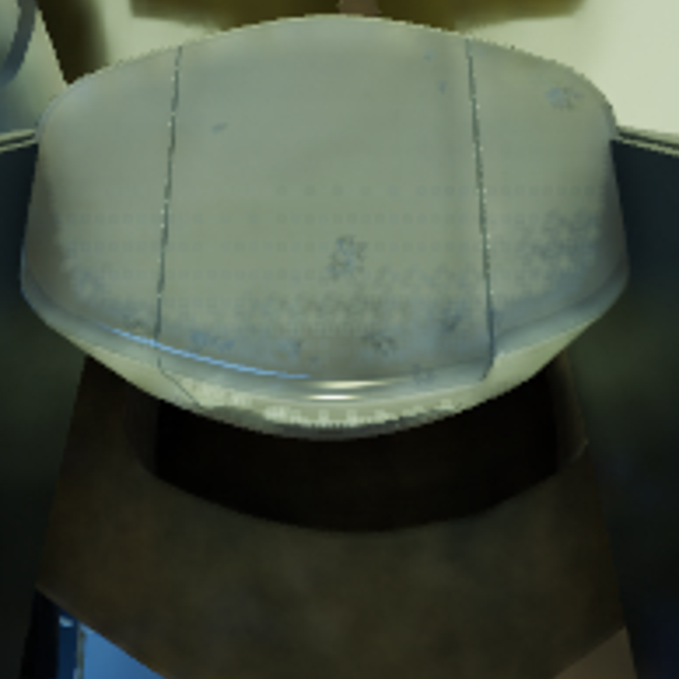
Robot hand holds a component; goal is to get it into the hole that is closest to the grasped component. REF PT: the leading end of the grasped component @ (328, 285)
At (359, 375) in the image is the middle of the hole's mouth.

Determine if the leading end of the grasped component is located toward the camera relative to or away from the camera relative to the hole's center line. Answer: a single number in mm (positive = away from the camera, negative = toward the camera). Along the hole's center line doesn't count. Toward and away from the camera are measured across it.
8.0
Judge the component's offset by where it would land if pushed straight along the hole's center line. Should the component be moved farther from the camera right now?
No
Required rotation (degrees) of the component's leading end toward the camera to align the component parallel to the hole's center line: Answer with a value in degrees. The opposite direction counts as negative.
13
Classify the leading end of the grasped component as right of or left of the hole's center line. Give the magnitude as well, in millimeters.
left, 3.1 mm
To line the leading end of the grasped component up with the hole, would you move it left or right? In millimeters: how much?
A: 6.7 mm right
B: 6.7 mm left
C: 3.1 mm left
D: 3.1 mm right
D
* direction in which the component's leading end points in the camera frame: [0.01, 0.43, 0.90]
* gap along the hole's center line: 4.1 mm
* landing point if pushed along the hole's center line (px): (329, 303)
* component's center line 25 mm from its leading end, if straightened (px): (325, 128)
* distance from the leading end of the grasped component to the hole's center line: 8.6 mm
